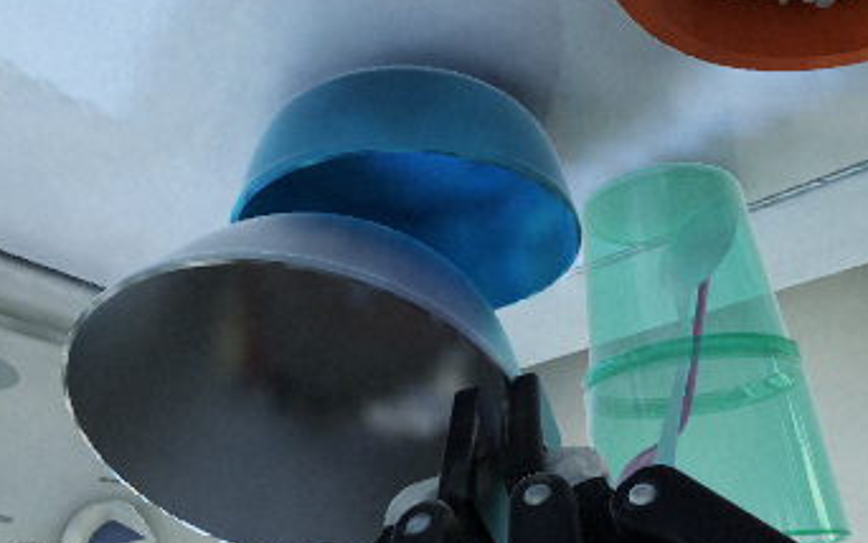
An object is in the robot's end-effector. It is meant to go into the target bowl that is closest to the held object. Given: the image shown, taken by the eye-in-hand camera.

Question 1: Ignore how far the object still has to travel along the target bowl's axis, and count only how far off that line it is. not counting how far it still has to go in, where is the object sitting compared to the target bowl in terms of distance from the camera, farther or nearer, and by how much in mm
nearer, 3.7 mm
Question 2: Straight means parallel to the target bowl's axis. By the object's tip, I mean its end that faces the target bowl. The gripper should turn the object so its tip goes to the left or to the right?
So the tip goes to the left.
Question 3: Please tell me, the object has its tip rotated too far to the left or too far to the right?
Too far to the right.
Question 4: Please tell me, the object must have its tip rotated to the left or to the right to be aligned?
To the left.
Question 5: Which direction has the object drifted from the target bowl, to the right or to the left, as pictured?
It has drifted to the left.
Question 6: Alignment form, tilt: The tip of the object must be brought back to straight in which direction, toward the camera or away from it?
The tip must be brought back 23° toward the camera.
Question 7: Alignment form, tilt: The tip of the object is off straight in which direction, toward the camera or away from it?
The tip is off straight by 23° away from the camera.
